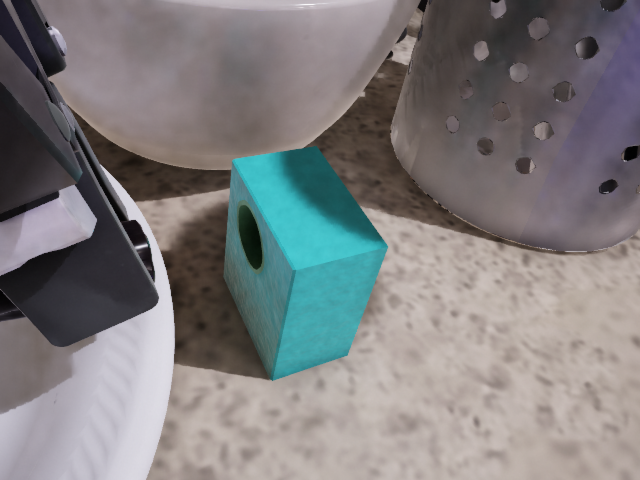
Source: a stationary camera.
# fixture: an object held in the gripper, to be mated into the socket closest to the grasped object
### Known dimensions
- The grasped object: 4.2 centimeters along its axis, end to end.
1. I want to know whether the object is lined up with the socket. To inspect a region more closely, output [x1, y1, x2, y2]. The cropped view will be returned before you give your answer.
[130, 130, 350, 350]
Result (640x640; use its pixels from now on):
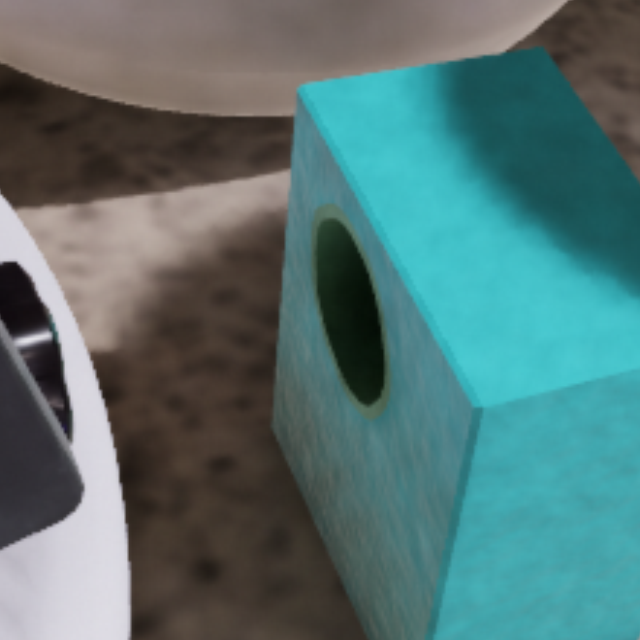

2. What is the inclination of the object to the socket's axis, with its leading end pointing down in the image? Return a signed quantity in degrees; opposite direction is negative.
+3

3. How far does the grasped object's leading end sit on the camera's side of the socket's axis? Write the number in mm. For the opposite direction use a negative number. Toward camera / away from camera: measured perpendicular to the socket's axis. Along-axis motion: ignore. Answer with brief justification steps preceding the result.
Leading end at (51, 366), socket at (348, 311)
Gap along the axis ≈ 27.9 mm
Pushed straight in, it lands at (395, 291)
Its miss has a component of 50.2 px towards the camera
Scale that way ≈ 3.7 px/mm
Offset = 50.2 / 3.7 = 13.6 mm
Answer: +13.6
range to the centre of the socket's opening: 14.9 cm
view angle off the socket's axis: 72°
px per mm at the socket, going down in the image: 11.1
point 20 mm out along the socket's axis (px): (126, 360)
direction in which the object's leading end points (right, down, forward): [0.89, -0.16, 0.43]
